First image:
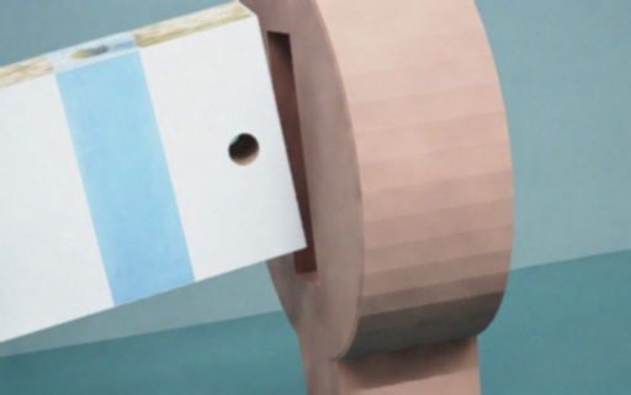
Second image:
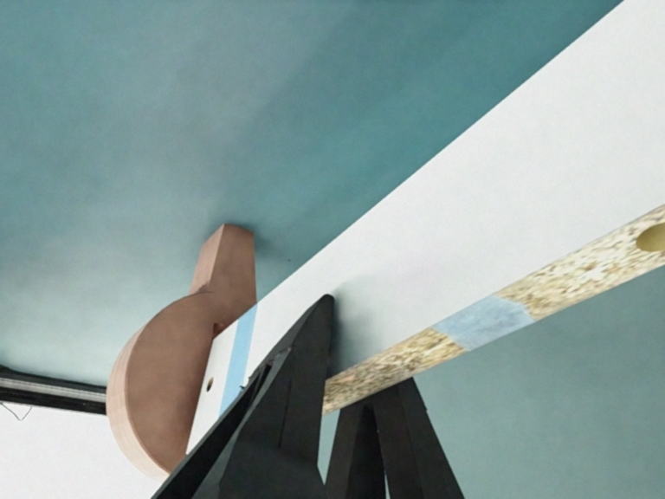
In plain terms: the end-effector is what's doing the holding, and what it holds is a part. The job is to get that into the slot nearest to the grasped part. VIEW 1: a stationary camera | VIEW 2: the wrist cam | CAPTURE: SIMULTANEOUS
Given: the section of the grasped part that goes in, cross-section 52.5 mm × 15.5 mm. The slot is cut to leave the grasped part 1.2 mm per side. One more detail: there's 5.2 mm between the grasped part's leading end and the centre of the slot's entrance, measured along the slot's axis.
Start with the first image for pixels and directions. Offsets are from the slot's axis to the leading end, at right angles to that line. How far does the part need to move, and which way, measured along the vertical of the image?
7.7 mm toward the bottom
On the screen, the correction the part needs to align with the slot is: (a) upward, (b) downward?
(b) downward
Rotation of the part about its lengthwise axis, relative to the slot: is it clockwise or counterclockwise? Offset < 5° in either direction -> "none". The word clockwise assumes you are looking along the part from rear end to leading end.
clockwise
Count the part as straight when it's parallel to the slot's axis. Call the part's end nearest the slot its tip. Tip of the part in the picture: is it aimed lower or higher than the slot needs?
higher
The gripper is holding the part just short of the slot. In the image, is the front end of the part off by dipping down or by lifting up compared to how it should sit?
up
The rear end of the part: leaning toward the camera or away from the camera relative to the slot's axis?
away
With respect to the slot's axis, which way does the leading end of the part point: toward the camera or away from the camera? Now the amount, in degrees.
toward, 3°
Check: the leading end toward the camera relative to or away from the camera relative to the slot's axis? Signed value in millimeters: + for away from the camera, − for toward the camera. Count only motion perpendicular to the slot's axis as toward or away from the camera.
-6.8
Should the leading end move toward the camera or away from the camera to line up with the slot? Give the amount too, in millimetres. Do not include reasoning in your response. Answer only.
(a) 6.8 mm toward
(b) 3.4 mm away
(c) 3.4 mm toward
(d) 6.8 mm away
d
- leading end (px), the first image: [272, 124]
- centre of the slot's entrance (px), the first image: [292, 157]
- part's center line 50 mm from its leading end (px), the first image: [47, 190]
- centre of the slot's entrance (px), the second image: [225, 381]
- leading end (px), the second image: [216, 397]
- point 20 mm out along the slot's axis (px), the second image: [244, 373]
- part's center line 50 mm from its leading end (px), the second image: [273, 360]
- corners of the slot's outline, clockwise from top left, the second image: [213, 322], [246, 328], [237, 444], [200, 442]
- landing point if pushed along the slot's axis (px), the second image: [212, 398]
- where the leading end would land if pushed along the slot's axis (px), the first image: [295, 120]
